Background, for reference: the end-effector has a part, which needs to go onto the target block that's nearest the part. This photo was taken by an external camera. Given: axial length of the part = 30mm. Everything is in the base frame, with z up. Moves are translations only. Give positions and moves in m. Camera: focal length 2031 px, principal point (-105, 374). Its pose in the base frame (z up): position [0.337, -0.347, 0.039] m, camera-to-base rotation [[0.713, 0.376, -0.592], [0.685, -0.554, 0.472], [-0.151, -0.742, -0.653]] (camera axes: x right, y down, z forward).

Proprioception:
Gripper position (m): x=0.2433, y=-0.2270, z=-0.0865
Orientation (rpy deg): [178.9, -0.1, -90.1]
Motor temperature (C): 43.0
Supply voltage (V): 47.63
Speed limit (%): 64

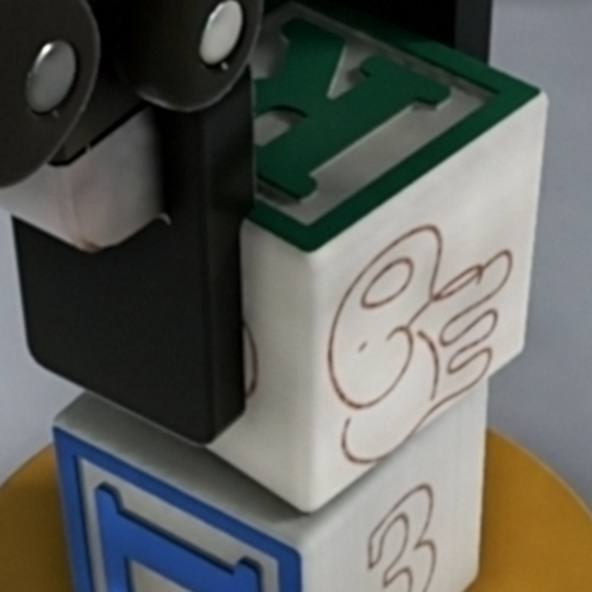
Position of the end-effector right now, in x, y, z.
x=0.2433, y=-0.2270, z=-0.0865
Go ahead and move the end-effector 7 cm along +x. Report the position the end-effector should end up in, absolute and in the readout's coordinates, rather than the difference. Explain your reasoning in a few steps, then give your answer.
Now at x=0.2433, y=-0.2270, z=-0.0865
Move by x=0.0700, y=0.0000, z=0.0000
x: 0.2433 + 0.0700 = 0.3133
y: -0.2270 + 0.0000 = -0.2270
z: -0.0865 + 0.0000 = -0.0865
=> x=0.3133, y=-0.2270, z=-0.0865
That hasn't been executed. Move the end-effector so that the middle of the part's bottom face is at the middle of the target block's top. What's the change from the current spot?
x=-0.0004, y=-0.0044, z=-0.0006
